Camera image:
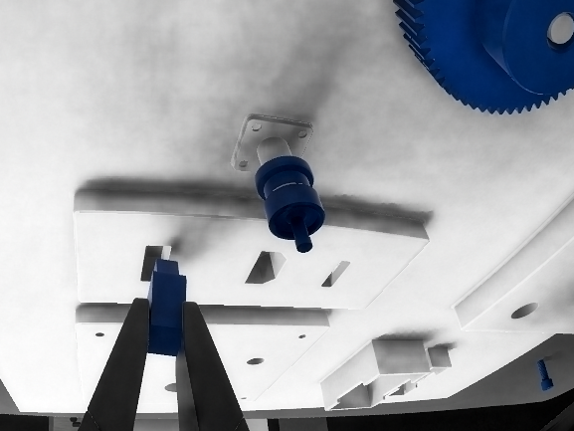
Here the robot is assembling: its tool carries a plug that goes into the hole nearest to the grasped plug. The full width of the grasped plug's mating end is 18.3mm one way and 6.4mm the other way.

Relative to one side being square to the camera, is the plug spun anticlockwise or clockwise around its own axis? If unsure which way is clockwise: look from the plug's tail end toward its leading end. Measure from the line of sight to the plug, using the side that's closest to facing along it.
Clockwise
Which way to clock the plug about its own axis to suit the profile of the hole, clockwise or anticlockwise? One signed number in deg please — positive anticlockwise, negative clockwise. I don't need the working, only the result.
4
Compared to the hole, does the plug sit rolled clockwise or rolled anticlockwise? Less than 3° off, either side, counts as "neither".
Clockwise
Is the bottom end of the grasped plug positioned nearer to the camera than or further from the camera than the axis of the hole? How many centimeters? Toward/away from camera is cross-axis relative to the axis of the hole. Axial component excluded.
Further, 0.02 cm
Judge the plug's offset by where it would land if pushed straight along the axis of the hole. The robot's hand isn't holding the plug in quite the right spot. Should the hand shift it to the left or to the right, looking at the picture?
It should shift it to the left.
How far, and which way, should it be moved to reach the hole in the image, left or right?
1.5 mm left
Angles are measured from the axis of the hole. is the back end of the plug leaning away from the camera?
no
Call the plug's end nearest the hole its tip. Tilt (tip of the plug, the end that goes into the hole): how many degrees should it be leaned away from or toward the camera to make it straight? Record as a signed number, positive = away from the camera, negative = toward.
-25°
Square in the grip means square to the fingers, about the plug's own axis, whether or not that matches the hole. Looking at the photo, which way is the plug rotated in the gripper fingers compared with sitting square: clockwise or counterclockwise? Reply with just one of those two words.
clockwise
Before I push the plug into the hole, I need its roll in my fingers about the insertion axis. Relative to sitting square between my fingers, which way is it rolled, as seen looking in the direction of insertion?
Clockwise
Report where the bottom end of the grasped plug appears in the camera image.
[161, 285]
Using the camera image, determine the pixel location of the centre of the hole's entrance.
[155, 264]
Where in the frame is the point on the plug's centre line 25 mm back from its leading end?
[164, 338]
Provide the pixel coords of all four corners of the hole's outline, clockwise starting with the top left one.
[146, 245], [171, 246], [162, 281], [140, 281]
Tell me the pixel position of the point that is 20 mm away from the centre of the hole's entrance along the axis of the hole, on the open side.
[158, 321]
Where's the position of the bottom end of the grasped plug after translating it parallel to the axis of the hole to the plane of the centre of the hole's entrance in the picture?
[159, 264]
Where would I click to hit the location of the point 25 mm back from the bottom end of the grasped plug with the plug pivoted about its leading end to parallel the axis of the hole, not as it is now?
[166, 361]
